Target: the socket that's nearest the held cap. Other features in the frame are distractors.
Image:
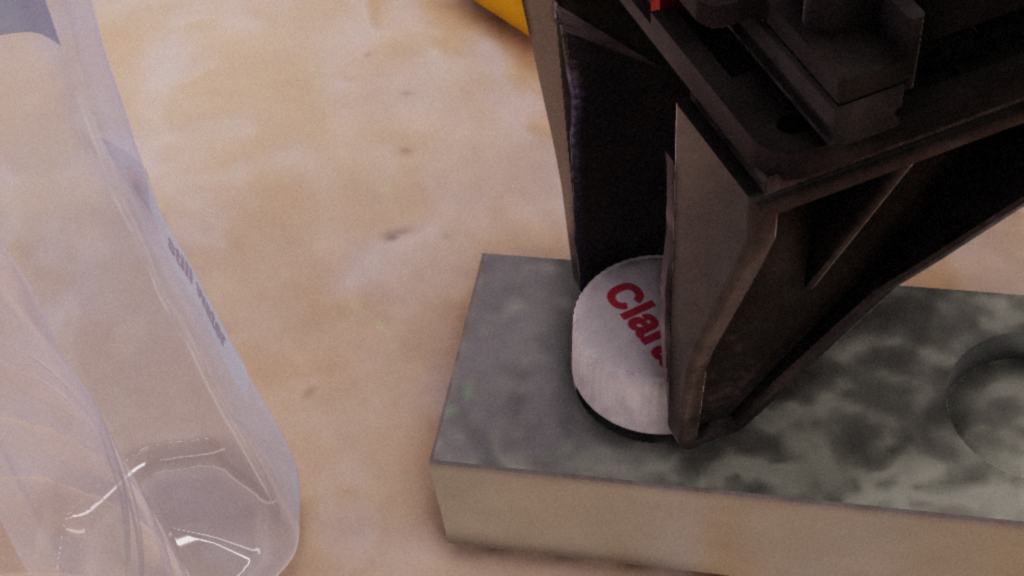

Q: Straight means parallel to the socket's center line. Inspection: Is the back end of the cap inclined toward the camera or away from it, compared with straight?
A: The back end is inclined 2° away from the camera.
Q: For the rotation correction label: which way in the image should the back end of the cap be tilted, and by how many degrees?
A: Left, 4°
